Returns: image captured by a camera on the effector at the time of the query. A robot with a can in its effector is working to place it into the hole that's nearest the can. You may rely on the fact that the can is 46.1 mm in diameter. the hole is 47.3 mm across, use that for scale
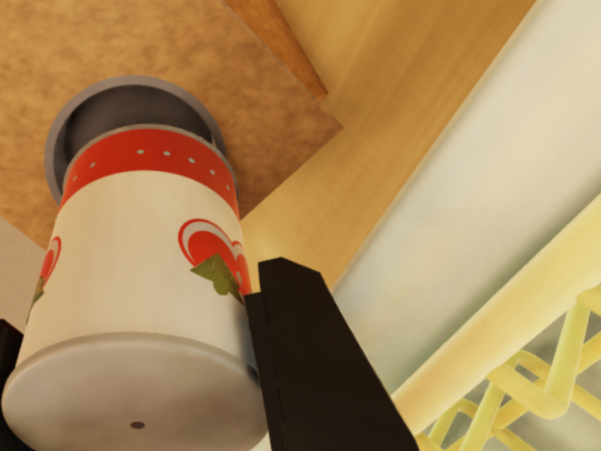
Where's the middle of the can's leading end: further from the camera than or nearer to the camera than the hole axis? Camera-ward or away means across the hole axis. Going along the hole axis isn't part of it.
Further
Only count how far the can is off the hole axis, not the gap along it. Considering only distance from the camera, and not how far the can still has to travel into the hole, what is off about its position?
It is too far from the camera
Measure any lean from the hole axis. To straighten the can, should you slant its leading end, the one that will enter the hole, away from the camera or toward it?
away
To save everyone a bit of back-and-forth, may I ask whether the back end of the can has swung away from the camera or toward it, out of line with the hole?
Away
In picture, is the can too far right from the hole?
Yes
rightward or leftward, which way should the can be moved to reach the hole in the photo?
leftward
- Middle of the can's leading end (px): [150, 198]
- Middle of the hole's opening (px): [135, 167]
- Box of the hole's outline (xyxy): [53, 84, 217, 240]
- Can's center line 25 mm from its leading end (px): [146, 270]
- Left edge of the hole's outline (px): [53, 158]
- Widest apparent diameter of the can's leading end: 175 px
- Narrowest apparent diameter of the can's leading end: 134 px
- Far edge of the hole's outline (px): [128, 239]
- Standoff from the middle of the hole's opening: 13.7 mm
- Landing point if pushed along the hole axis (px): [151, 179]
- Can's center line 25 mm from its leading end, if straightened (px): [147, 243]
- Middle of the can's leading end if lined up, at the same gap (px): [132, 184]
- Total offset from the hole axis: 6.0 mm
